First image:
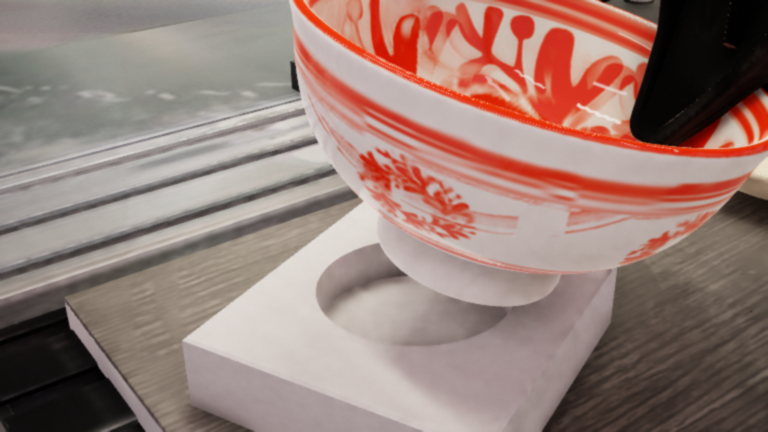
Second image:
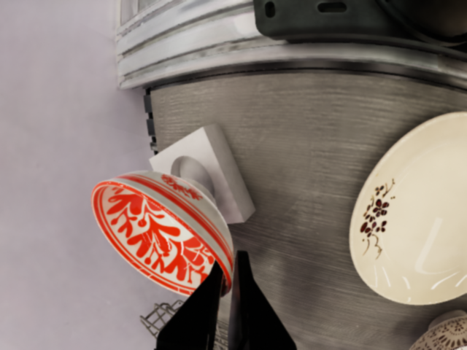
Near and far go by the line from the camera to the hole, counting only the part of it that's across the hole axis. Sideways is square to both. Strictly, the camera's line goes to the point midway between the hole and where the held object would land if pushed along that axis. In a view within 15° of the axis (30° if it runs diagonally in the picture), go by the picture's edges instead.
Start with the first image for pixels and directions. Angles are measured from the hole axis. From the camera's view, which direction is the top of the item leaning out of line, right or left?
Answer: Right

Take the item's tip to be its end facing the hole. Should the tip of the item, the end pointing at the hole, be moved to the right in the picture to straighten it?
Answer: Yes

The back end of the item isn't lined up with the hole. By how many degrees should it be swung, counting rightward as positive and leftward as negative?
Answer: -14°

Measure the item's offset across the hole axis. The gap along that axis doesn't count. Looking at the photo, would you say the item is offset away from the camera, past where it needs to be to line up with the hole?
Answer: No

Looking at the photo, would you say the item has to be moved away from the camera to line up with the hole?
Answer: Yes

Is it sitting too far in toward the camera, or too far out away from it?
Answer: Too far in toward the camera

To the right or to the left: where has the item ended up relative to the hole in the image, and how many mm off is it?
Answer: To the right, 13.2 mm
